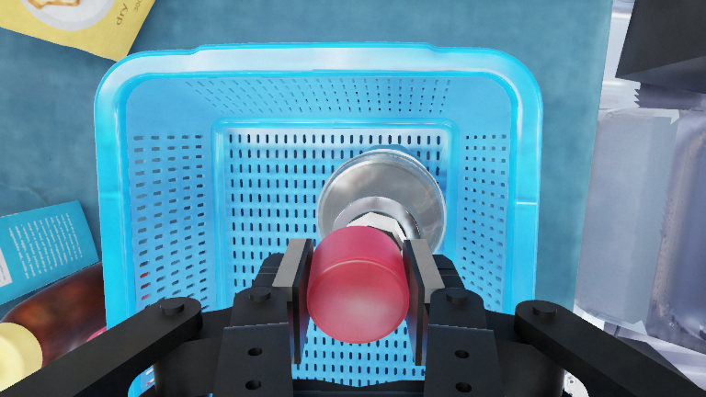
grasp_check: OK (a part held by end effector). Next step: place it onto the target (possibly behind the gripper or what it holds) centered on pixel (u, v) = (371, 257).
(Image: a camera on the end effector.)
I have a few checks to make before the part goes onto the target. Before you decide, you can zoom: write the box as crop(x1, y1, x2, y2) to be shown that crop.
crop(270, 170, 450, 350)
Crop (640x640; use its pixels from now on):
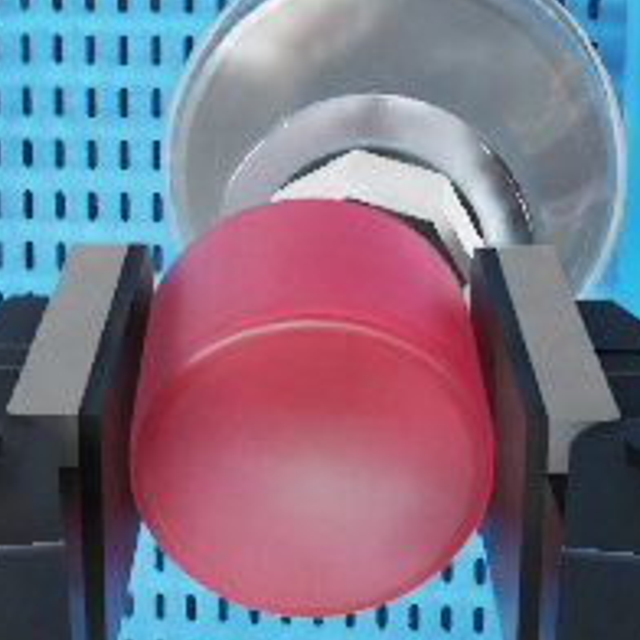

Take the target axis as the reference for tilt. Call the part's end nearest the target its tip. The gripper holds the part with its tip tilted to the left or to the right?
The tip is tilted to the left.
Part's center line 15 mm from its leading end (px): [311, 435]
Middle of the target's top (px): [359, 309]
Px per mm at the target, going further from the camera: 10.5

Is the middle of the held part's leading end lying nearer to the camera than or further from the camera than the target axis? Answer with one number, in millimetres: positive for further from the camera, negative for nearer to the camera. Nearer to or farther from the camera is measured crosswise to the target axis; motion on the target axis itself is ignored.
+3.3

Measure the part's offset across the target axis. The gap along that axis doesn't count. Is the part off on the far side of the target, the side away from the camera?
Yes
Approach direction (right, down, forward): [0.09, -0.13, 0.99]

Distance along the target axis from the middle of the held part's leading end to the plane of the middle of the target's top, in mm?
Unclear when looking along the axis: about 0 to 12 mm. A look from the side would settle it.
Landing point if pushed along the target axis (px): [312, 332]

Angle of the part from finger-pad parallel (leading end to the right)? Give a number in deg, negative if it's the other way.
-1
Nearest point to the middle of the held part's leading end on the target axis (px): [356, 321]
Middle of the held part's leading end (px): [308, 345]

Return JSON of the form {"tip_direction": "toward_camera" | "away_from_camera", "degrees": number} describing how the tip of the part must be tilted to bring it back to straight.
{"tip_direction": "away_from_camera", "degrees": 12}

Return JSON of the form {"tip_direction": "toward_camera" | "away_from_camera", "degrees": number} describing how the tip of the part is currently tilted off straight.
{"tip_direction": "toward_camera", "degrees": 12}
